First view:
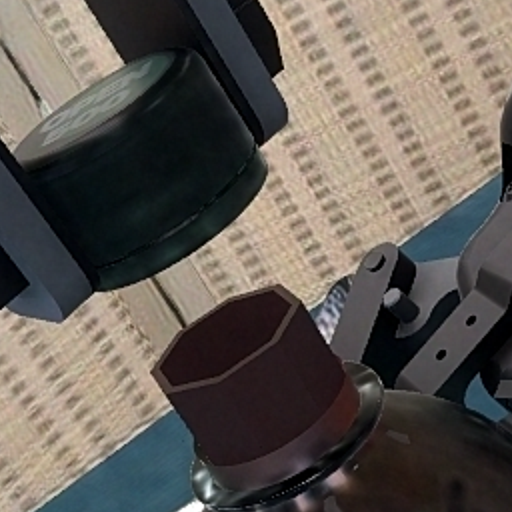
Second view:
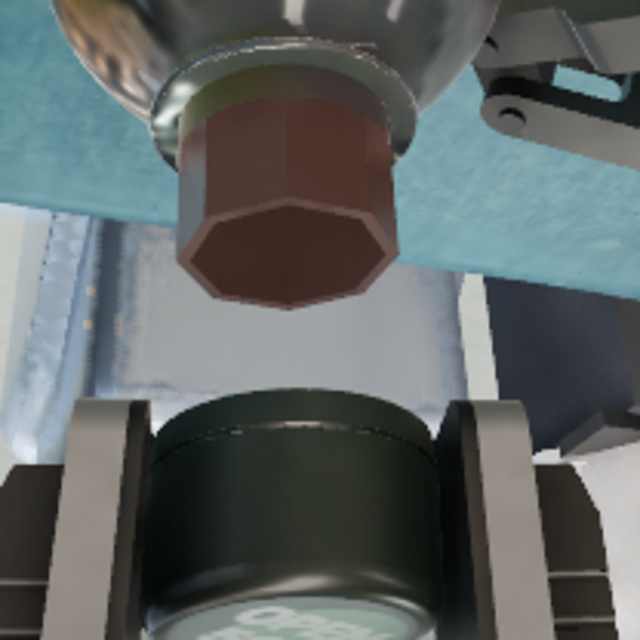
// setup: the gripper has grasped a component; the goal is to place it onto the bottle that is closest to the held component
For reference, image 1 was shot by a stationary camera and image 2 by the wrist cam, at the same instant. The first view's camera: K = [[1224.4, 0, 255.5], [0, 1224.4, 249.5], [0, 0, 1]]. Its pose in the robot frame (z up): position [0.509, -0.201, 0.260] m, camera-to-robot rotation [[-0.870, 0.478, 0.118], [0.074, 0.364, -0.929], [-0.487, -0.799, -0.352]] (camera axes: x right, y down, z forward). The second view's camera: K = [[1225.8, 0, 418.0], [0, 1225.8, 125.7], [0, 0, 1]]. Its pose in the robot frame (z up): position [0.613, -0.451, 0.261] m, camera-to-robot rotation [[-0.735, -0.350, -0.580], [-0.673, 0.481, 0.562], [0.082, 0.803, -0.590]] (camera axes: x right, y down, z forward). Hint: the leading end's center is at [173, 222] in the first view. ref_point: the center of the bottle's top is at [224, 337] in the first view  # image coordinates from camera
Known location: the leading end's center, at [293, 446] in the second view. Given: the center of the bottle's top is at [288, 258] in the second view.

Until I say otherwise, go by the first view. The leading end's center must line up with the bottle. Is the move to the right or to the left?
left

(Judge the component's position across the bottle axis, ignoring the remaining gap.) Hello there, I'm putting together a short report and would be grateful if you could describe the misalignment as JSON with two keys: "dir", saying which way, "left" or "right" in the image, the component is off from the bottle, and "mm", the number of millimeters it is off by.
{"dir": "right", "mm": 3}

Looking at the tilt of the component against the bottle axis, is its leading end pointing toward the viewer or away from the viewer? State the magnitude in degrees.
0 degrees

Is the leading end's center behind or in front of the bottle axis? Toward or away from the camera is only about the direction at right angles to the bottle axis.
in front

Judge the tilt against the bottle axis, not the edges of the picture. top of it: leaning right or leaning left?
left

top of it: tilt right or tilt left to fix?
right
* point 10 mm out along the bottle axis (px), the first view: [188, 281]
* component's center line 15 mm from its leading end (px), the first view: [111, 130]
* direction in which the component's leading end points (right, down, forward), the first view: [0.51, 0.78, 0.36]
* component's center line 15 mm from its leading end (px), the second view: [292, 592]
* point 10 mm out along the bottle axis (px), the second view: [289, 339]
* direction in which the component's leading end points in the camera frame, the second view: [-0.06, -0.80, 0.60]
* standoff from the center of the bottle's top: 20 mm
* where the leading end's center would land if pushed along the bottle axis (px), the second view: [289, 281]
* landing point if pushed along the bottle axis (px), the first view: [246, 338]

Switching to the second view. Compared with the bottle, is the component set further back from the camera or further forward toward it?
Further back

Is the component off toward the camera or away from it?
away

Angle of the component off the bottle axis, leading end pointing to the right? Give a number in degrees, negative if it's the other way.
1

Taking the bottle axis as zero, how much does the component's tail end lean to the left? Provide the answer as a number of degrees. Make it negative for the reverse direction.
1
